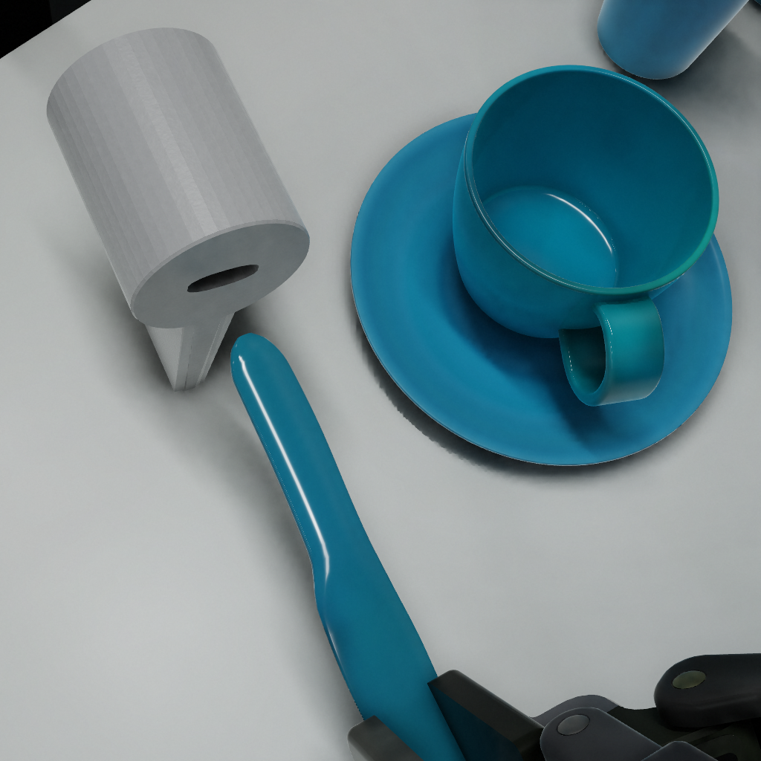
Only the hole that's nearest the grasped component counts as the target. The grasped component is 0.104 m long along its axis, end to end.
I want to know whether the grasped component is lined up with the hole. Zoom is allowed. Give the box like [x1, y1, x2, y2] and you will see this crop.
[80, 240, 450, 610]
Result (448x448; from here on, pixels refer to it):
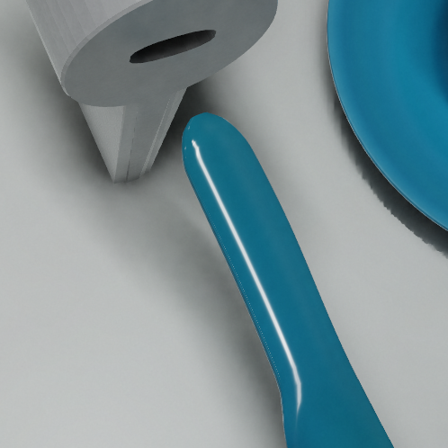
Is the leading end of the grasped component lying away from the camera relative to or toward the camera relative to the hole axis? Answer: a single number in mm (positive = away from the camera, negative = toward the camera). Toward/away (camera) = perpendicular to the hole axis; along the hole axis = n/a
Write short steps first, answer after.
Leading end at (198, 115), hole at (173, 46)
Gap along the axis ≈ 10.5 mm
Pushed straight in, it lands at (173, 61)
Its miss has a component of 13.2 px away from the camera
Scale that way ≈ 2.49 px/mm
Offset = 13.2 / 2.49 = 5.3 mm
=> 5.3
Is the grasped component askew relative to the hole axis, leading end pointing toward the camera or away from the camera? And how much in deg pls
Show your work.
If it were straight, the grasped component would be seen about 69° from end-on
It's seen about 77° from end-on
Its back end leans 77 - 69 = 8° away from the camera, so its leading end points toward the camera
=> Toward, 8°
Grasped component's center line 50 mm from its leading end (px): (327, 401)
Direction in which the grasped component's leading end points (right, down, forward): [-0.42, -0.90, 0.14]
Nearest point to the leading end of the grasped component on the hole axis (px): (199, 102)
